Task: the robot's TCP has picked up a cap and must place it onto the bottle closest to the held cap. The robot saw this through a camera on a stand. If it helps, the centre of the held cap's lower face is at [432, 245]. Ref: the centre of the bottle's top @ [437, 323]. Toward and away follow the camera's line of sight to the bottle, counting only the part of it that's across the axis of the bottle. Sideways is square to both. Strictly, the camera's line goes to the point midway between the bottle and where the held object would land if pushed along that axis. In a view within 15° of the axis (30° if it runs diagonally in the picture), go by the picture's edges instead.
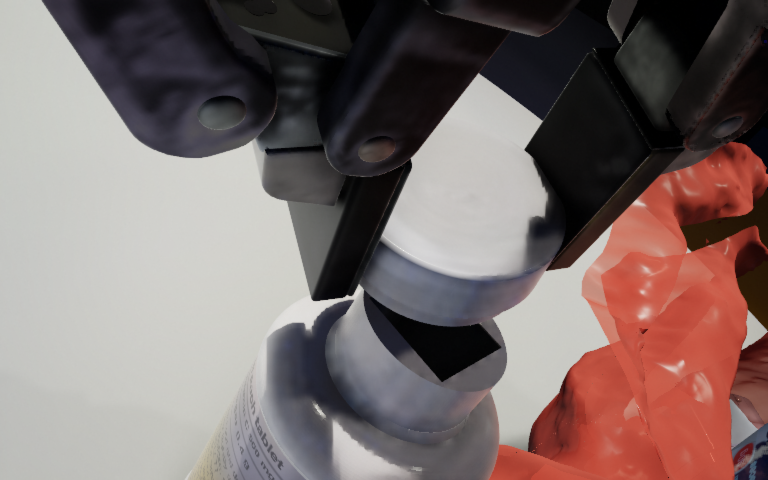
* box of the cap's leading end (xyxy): [338, 178, 524, 326]
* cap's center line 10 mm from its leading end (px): [448, 209]
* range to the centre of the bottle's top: 13.2 cm
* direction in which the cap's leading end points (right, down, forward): [-0.22, 0.65, 0.73]
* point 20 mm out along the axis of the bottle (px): [492, 251]
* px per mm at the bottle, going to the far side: 3.0
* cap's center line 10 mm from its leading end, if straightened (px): [459, 206]
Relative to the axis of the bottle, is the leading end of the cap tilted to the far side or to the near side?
far side
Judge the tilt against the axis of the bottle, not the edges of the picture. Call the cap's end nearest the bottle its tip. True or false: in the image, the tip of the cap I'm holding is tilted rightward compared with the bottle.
True
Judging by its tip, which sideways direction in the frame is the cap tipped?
Right
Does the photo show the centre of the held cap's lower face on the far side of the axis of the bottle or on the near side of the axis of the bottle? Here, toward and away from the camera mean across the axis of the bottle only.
far side
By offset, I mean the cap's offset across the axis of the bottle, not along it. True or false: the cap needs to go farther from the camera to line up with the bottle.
False
